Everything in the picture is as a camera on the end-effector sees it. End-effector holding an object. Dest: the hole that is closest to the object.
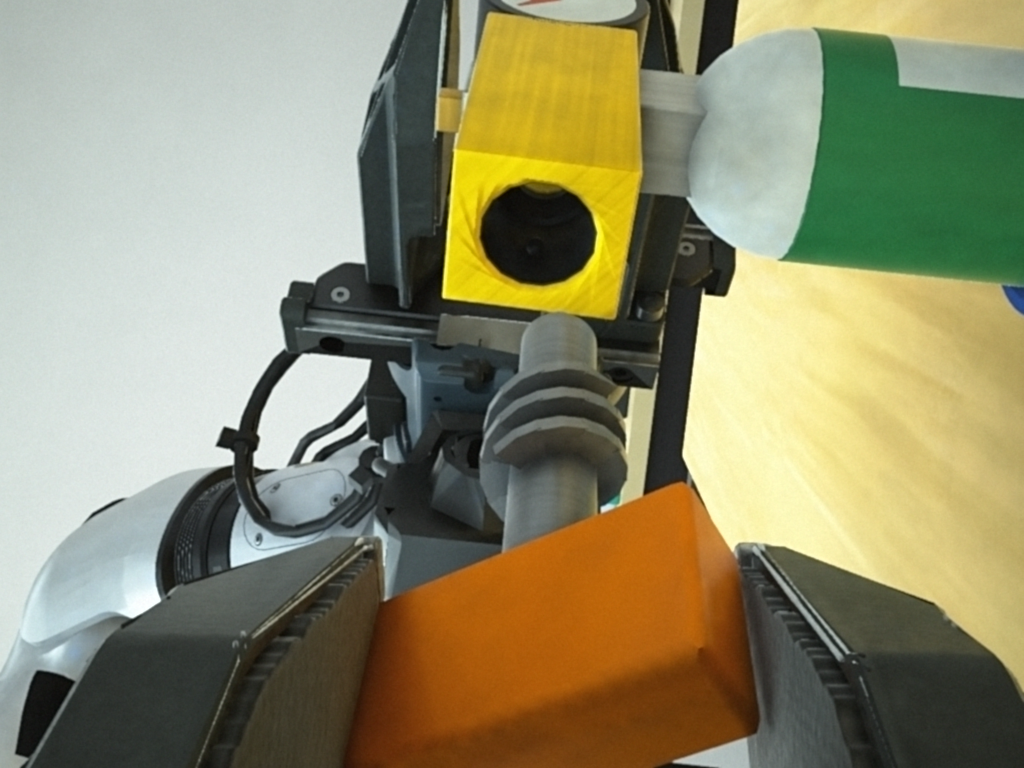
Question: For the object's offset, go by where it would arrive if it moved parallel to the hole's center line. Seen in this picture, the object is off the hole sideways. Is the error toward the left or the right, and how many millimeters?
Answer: Toward the right, 2.9 mm
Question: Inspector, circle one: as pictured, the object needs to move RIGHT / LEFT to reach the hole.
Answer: Left
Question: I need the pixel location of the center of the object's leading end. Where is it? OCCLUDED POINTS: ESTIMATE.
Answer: (559, 321)
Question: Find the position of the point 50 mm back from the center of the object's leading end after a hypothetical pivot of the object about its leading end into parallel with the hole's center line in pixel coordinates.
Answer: (539, 759)
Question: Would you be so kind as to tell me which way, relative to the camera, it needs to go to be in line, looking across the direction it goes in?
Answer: Away from the camera
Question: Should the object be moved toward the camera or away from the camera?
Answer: away from the camera
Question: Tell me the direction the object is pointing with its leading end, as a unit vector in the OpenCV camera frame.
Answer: [0.06, -0.56, 0.83]
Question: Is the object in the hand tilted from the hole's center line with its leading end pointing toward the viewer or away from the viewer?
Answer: away
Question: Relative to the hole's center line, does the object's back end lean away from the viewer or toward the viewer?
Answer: toward
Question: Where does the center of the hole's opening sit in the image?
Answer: (537, 237)
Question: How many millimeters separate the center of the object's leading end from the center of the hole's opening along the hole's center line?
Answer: 18.9 mm
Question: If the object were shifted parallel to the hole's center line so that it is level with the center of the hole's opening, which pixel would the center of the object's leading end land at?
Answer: (564, 224)
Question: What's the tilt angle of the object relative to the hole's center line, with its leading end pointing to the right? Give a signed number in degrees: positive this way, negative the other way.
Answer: 0
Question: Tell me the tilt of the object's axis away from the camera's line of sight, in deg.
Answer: 31°
